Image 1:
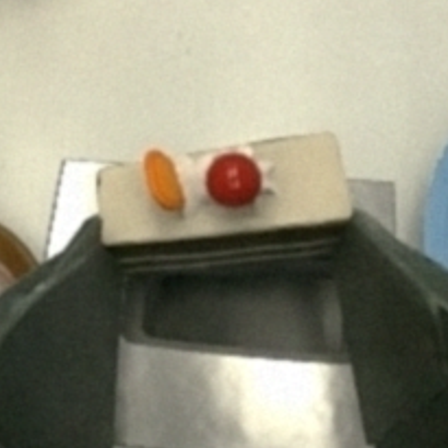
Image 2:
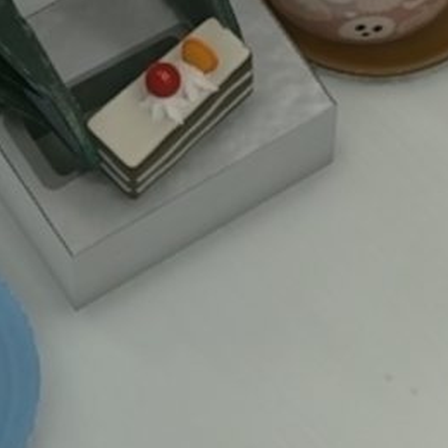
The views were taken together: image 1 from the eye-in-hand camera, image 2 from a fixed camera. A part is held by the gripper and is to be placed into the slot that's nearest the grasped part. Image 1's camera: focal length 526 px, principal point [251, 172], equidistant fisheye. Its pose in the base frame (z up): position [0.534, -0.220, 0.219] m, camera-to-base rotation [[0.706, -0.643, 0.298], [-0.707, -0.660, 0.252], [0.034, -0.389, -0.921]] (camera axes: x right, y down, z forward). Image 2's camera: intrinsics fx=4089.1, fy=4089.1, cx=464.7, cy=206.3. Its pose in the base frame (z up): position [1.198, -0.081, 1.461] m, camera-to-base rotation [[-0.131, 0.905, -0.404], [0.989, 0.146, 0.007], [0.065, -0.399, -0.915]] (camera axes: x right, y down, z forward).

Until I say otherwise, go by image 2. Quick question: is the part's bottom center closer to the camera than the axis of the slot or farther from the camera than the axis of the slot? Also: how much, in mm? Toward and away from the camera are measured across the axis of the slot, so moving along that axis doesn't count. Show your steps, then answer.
Bottom at [171, 125], slot at [115, 103]
Gap along the axis ≈ 6.1 mm
Pushed straight in, it lands at [171, 132]
Its miss has a component of 30.1 px closer to the camera
Scale that way ≈ 2.41 px/mm
Offset = 30.1 / 2.41 = 12.5 mm
Final answer: closer, 12.5 mm
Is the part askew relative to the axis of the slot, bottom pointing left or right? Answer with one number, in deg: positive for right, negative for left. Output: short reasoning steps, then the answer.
Bottom at [171, 125]
50 mm back along its center line: [171, 72]
If it were straight, that would be at [171, 68]
The difference has a component of 0.4 px left
At about 2.75 px/mm, that's 0.4 / 2.75 = 0.1 mm
Its top leans asin(0.1 / 50) = 0° that way
Final answer: 0
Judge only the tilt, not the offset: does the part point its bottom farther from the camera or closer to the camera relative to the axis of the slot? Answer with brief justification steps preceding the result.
If it were straight, the part would be seen about 25° from end-on
It's seen about 23° from end-on
Its top leans 25 - 23 = 2° closer to the camera, so its bottom points farther from the camera
Final answer: farther
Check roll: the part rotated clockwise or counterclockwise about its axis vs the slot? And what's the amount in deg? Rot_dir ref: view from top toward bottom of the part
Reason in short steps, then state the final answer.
Across its bottom, its midline runs from [109, 181] to [233, 71]
Matched to the slot, that would run from [98, 168] to [243, 83]
So it's rolled about 12° counterclockwise
Final answer: counterclockwise, 12°
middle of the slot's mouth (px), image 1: [253, 303]
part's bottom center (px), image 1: [222, 231]
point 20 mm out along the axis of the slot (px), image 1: [255, 293]
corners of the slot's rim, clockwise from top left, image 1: [150, 247], [360, 261], [359, 355], [139, 342]
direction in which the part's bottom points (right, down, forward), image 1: [-0.05, 0.41, 0.91]
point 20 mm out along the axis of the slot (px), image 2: [115, 80]
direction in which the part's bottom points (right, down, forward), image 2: [-0.06, 0.37, 0.93]
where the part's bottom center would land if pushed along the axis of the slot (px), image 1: [222, 236]
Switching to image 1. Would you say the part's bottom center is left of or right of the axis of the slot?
left
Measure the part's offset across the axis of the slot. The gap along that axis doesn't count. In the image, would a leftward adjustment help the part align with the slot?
No
